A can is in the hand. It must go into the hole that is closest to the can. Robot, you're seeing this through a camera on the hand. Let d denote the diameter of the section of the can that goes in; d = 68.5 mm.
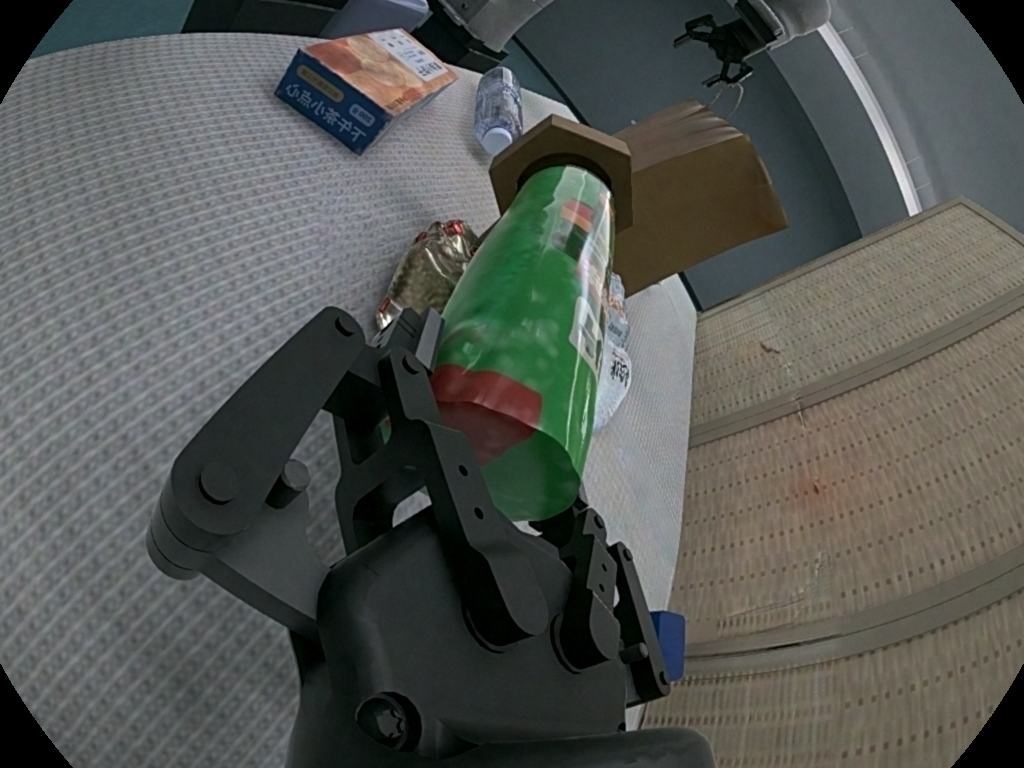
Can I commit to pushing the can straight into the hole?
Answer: Not yet. Swing the can's back end 8 deg right and 8 deg away from the camera, pivoting on its leading end. Shift the can 3.4 mm away from the camera. Then guide it straight in.
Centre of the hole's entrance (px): (564, 197)
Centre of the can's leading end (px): (565, 211)
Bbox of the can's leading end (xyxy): [516, 164, 615, 254]
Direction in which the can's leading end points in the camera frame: [0.24, -0.71, 0.66]
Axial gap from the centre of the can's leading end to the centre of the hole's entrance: 27.5 mm
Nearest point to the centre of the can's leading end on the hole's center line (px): (564, 215)
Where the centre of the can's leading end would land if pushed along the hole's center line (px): (564, 193)
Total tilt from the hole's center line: 11 deg
